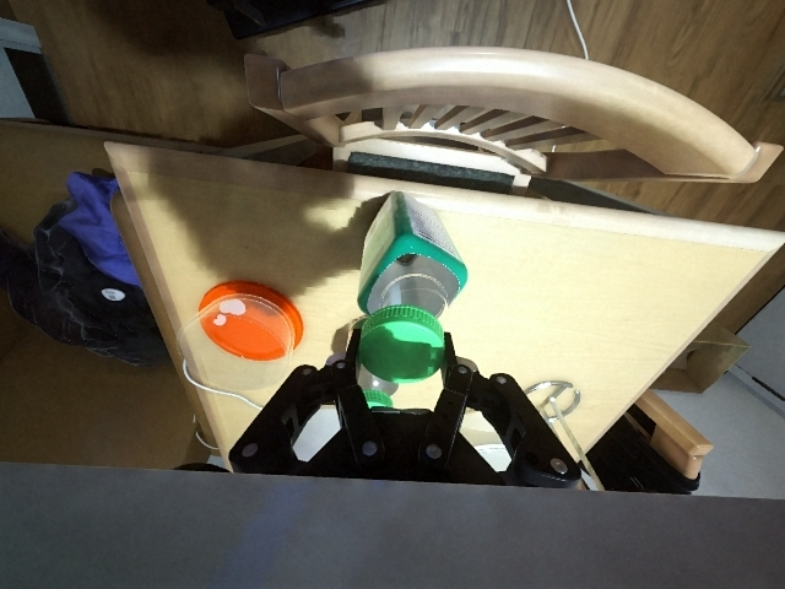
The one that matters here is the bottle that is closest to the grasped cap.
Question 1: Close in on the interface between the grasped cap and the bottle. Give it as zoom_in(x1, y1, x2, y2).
zoom_in(360, 240, 510, 390)
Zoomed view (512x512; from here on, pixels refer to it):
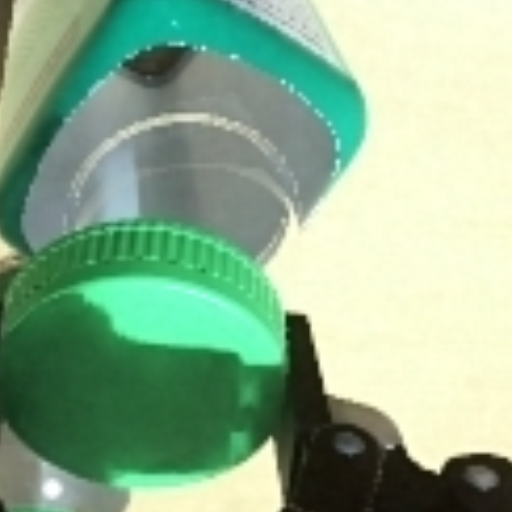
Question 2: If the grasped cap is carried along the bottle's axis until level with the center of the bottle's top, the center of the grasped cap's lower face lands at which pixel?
[134, 232]
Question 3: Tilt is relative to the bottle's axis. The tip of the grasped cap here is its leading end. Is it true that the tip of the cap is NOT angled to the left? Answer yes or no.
yes
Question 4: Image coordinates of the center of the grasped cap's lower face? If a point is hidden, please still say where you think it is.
[142, 333]
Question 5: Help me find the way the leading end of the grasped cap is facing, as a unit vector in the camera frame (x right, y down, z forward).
[0.06, -0.56, 0.83]
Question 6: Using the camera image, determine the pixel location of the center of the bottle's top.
[182, 221]
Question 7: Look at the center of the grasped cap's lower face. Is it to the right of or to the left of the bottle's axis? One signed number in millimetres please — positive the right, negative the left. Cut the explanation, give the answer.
-11.8
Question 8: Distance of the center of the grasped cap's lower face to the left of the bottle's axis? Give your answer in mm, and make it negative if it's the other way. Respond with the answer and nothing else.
+11.8
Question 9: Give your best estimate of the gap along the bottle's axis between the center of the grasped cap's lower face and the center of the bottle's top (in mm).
36.0 mm
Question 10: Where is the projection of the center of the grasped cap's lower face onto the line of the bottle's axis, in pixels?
[197, 321]
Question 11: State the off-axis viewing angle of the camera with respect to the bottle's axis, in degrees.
35.4°
